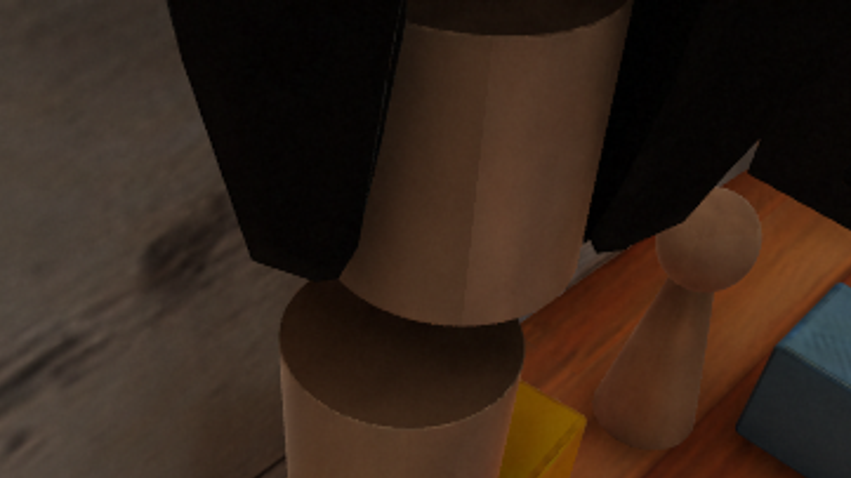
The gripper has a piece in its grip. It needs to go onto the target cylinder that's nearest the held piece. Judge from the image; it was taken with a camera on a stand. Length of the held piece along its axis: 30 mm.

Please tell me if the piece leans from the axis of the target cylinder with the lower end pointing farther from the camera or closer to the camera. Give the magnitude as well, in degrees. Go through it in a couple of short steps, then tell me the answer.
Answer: If it were straight, the piece would be seen about 51° from end-on
It's seen about 54° from end-on
Its rear end leans 54 - 51 = 3° farther from the camera, so its lower end points closer to the camera
Answer: closer, 3 degrees
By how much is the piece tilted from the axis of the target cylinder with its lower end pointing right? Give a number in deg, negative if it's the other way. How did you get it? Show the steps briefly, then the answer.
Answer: Lower end at [450, 243]
20 mm back along its center line: [465, 70]
If it were straight, that would be at [470, 76]
The difference has a component of 5.5 px left
At about 10.38 px/mm, that's 5.5 / 10.38 = 0.5 mm
Its rear end leans asin(0.5 / 20) = 1° that way, so its lower end points right
Answer: 1
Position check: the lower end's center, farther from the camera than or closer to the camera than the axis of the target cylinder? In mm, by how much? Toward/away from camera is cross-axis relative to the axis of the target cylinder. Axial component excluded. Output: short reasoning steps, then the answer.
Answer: Lower end at [450, 243], target cylinder at [403, 334]
Gap along the axis ≈ 8.9 mm
Pushed straight on, it lands at [443, 302]
Its miss has a component of 35.5 px farther from the camera
Scale that way ≈ 5.9 px/mm
Offset = 35.5 / 5.9 = 6.0 mm
Answer: farther, 6.0 mm
